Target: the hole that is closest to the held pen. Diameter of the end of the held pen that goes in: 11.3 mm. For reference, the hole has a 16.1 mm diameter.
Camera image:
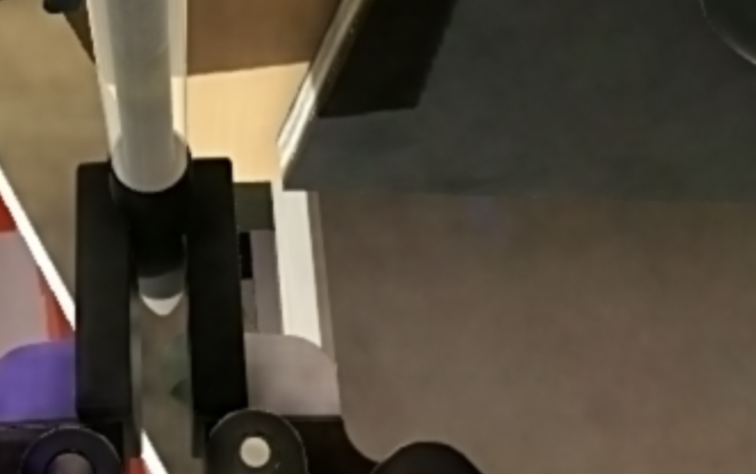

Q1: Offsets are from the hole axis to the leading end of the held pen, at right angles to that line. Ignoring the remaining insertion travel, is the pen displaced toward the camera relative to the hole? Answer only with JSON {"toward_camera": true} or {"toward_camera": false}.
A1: {"toward_camera": false}
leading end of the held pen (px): (162, 305)
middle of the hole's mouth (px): (199, 367)
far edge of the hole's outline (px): (197, 329)
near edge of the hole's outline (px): (202, 407)
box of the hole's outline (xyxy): [159, 329, 239, 406]
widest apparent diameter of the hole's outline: 81 px
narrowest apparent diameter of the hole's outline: 78 px
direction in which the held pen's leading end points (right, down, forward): [0.02, 0.38, 0.93]
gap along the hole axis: 25.0 mm
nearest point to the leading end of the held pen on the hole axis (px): (199, 327)
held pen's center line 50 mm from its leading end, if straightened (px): (149, 177)
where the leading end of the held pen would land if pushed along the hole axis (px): (167, 347)
